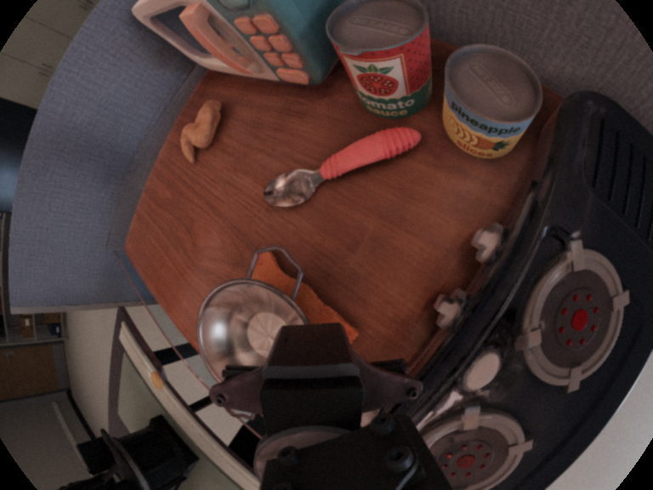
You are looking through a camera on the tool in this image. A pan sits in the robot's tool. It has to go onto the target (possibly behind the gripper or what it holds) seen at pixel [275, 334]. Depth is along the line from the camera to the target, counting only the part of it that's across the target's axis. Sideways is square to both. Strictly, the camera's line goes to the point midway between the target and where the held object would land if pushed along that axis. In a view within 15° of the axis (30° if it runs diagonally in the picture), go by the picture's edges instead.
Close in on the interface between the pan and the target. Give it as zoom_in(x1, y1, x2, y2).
zoom_in(50, 160, 380, 490)
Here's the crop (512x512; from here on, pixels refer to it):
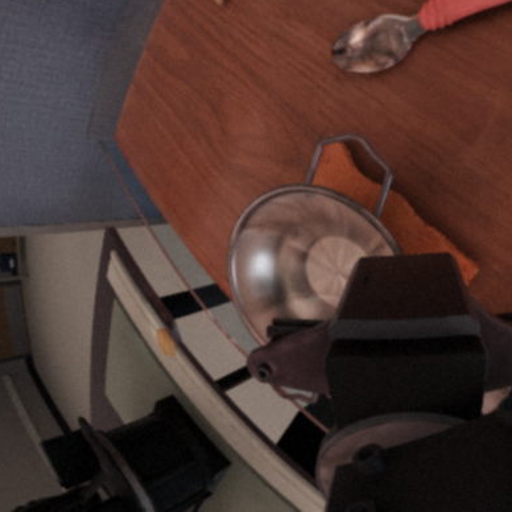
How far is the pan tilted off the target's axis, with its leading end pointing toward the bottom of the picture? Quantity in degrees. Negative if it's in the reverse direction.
-7
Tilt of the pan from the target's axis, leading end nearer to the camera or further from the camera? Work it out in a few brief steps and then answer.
If it were straight, the pan would be seen about 36° from end-on
It's seen about 32° from end-on
Its rear end leans 36 - 32 = 4° nearer to the camera, so its leading end points further from the camera
Final answer: Further
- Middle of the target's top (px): (350, 271)
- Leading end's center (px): (339, 272)
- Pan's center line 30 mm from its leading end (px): (311, 292)
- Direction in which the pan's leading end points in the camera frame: [0.23, 0.00, 0.97]
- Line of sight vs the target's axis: 35°
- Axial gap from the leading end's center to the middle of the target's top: 9.2 mm
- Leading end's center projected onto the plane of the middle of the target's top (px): (348, 268)
